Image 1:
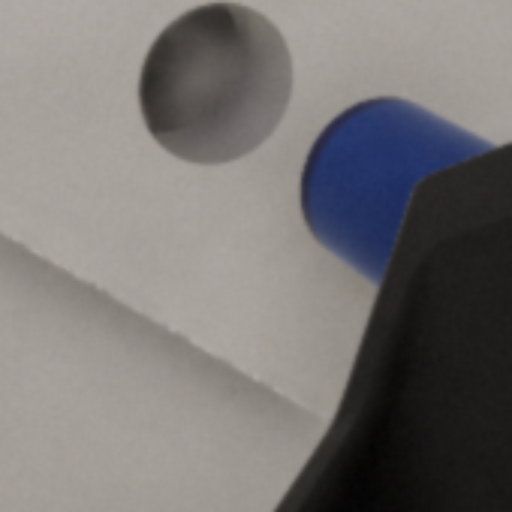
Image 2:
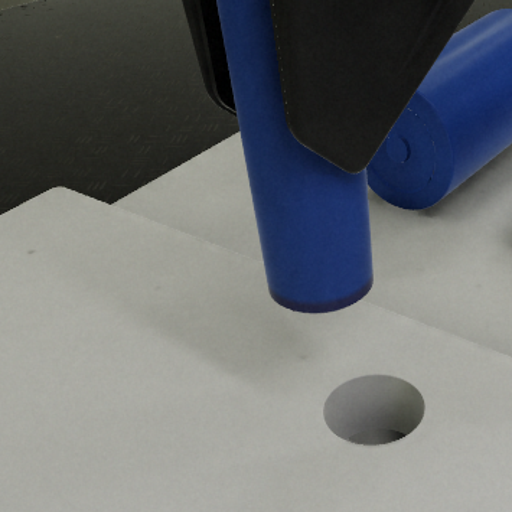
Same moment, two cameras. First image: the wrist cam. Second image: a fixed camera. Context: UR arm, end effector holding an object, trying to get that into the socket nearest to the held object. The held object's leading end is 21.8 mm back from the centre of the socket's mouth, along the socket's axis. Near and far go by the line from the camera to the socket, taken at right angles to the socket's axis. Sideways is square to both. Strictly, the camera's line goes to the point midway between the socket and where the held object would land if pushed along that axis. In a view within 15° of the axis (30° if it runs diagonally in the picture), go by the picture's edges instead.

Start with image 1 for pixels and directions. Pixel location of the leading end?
(375, 178)

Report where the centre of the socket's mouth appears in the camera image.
(218, 84)

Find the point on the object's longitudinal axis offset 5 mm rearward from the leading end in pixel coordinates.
(401, 194)

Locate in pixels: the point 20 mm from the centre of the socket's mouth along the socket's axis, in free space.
(303, 132)

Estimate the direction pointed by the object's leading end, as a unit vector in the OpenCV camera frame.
[-0.47, -0.22, 0.86]

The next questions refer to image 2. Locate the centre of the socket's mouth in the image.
(373, 407)

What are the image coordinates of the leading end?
(321, 284)

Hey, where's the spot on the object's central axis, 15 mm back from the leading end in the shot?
(310, 192)

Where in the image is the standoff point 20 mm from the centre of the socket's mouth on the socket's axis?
(365, 310)

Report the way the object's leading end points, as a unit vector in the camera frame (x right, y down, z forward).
[0.07, 0.73, 0.68]

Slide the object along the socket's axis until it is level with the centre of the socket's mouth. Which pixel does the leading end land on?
(334, 390)

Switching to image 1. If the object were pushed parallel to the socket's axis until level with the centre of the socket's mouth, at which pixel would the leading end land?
(277, 123)

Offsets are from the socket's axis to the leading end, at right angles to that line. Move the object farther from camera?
No

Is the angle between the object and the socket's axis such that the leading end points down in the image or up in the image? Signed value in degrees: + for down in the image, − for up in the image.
-1

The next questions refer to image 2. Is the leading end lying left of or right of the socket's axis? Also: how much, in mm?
6 mm left

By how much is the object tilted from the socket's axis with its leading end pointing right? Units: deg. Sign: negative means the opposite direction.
0
